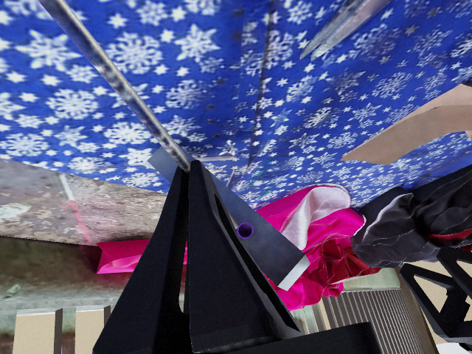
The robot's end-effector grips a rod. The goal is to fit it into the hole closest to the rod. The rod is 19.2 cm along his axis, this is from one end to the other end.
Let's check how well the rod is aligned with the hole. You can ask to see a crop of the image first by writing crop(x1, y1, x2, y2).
crop(190, 150, 290, 250)
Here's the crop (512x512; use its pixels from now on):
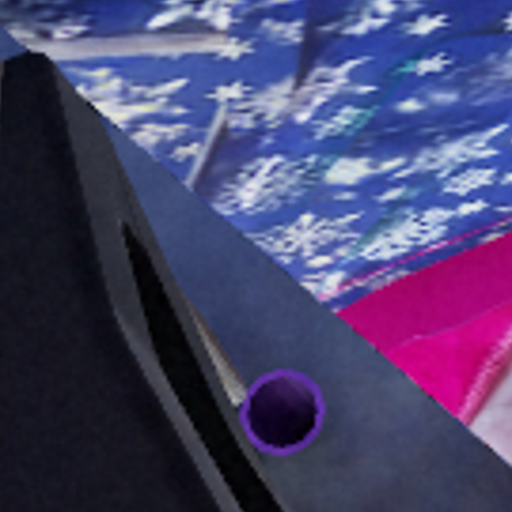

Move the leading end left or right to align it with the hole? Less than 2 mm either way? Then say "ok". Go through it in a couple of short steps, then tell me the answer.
Leading end at x=238, y=395, hole at x=282, y=411
Gap along the axis ≈ 8.3 mm
Pushed straight in, it lands at x=257, y=412
Its miss has a component of 24.3 px left
Scale that way ≈ 8.62 px/mm
Offset = 24.3 / 8.62 = 2.8 mm
=> Right
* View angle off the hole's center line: 19 deg
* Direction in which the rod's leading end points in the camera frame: [0.31, 0.49, 0.81]
